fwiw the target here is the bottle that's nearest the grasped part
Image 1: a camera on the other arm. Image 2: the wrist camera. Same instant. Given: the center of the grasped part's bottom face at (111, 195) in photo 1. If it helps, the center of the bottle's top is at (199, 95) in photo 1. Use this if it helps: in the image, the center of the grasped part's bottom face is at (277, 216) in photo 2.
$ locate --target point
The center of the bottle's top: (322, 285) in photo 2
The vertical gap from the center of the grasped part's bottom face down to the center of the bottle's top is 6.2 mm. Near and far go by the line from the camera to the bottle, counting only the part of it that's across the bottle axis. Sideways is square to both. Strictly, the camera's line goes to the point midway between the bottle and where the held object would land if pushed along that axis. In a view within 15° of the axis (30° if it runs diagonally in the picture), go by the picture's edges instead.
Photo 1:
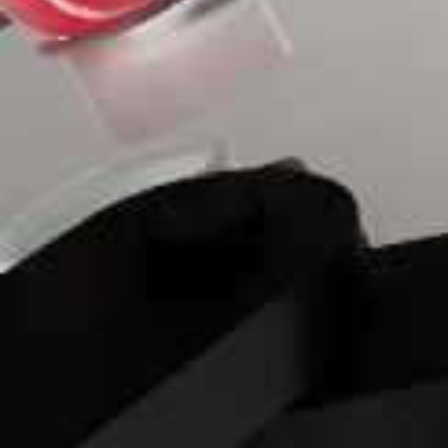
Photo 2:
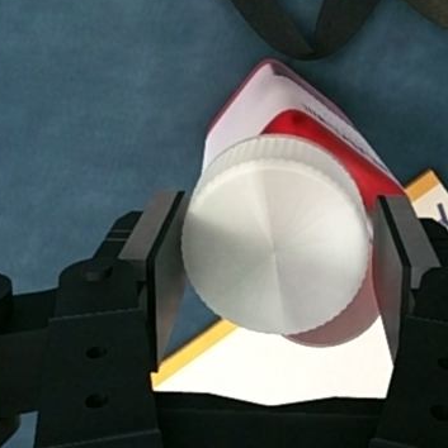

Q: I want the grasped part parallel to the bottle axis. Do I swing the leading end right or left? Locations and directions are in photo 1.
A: Left
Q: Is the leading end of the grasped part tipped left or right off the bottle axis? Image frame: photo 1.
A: Right
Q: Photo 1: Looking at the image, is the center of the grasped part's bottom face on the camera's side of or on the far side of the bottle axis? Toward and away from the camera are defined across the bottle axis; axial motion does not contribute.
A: Camera's side
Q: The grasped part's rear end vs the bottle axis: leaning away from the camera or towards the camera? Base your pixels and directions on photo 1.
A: Away
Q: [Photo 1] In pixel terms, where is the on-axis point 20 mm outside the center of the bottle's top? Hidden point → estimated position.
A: (249, 190)
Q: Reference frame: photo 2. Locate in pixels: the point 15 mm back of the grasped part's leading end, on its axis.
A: (275, 244)
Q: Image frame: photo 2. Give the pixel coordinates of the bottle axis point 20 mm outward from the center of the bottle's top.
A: (334, 325)
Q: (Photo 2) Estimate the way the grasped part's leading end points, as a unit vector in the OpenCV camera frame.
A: [0.04, -0.20, 0.98]
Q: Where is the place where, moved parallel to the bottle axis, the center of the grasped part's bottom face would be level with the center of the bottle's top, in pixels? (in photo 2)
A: (275, 208)
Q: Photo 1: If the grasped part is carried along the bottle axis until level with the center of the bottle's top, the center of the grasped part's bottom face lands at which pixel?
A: (94, 165)
